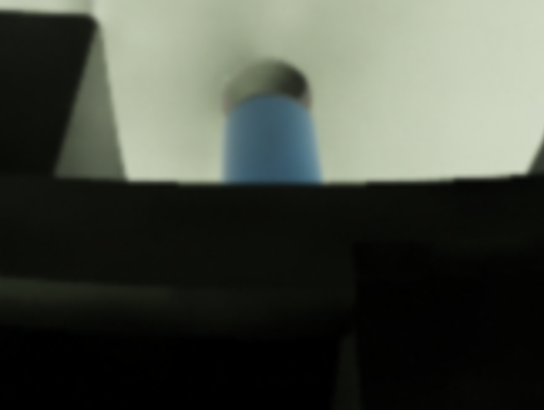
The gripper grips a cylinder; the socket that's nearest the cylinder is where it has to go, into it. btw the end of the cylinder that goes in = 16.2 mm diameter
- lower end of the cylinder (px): (269, 131)
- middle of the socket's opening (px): (266, 100)
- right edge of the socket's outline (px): (311, 97)
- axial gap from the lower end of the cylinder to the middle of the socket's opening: 16.6 mm
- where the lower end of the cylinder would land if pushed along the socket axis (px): (267, 99)
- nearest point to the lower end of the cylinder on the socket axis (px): (267, 132)
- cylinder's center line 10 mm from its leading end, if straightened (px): (270, 153)
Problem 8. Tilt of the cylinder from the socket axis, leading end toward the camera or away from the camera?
toward
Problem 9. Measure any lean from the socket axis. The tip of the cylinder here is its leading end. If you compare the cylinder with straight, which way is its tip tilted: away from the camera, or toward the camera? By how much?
Toward the camera, 7 degrees
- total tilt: 7 degrees
